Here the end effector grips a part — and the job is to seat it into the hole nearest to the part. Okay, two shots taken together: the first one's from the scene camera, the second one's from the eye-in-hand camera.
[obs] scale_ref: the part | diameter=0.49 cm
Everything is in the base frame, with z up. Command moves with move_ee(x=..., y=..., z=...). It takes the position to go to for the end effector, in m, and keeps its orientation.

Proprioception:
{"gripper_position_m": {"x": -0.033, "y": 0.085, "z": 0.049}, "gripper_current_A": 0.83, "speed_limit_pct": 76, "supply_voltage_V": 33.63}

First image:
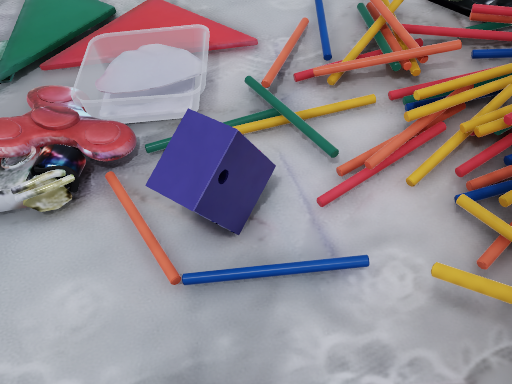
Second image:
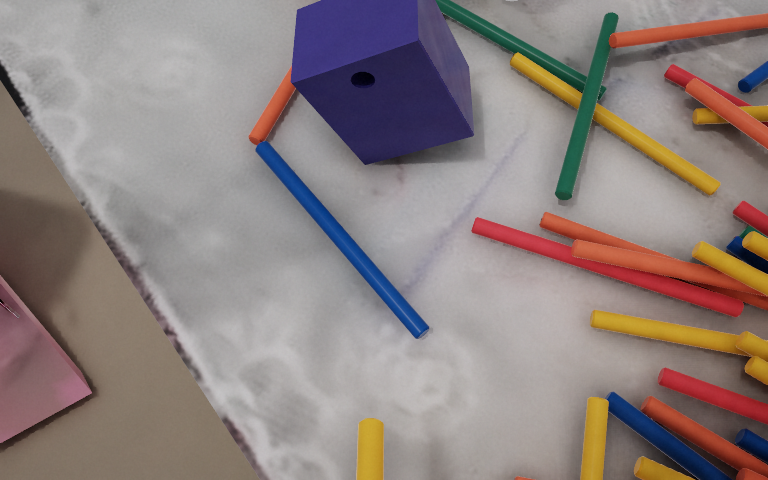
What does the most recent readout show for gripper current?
0.83 A
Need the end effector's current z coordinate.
0.049
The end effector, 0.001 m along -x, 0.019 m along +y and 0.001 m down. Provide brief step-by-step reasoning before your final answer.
Now at {"x": -0.033, "y": 0.085, "z": 0.049}
Move by {"x": -0.001, "y": 0.019, "z": -0.001}
x: -0.033 - 0.001 = -0.034
y: 0.085 + 0.019 = 0.104
z: 0.049 - 0.001 = 0.048
Answer: move_ee(x=-0.034, y=0.104, z=0.048)
